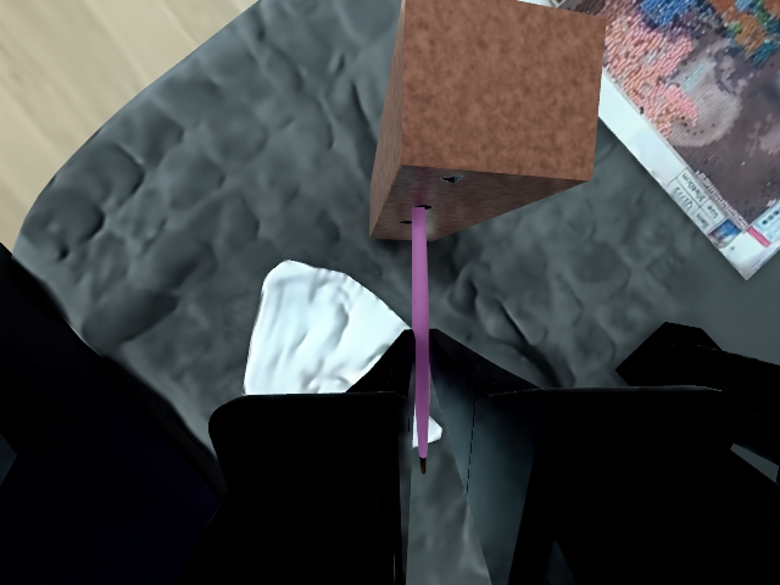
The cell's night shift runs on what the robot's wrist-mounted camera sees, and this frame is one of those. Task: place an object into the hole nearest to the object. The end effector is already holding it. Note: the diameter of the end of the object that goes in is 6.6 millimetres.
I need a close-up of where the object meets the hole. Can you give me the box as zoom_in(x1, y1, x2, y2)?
zoom_in(350, 170, 480, 300)
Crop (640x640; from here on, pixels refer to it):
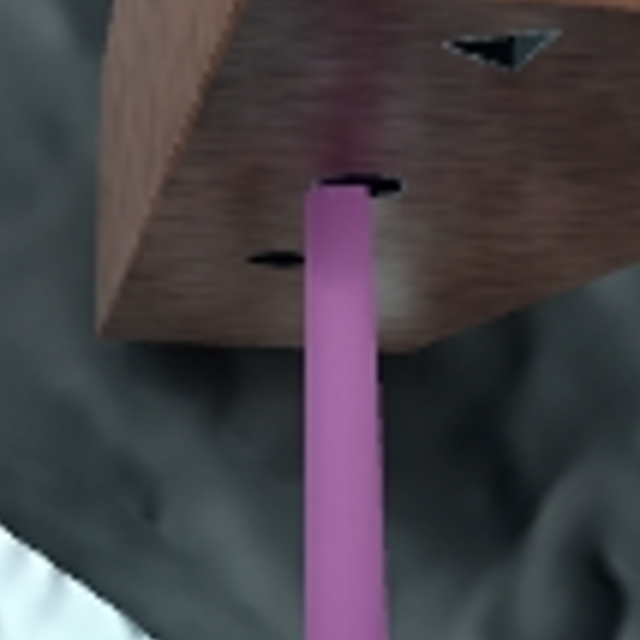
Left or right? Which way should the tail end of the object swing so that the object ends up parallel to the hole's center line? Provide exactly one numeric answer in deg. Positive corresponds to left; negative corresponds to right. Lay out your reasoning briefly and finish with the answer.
Leading end at (337, 190)
30 mm back along its center line: (344, 554)
If it were straight, that would be at (325, 556)
The difference has a component of 18.5 px right
At about 11.86 px/mm, that's 18.5 / 11.86 = 1.6 mm
Its tail end leans asin(1.6 / 30) = 3° that way, so its leading end points left
=> +3
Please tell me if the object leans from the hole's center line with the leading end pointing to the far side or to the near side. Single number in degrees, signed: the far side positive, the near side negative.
-4
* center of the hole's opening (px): (358, 186)
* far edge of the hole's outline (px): (357, 197)
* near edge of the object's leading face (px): (337, 184)
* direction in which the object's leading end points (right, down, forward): [-0.04, -0.99, -0.15]
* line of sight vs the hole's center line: 76°
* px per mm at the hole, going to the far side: 3.2
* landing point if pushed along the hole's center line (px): (337, 179)
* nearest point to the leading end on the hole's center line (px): (358, 197)
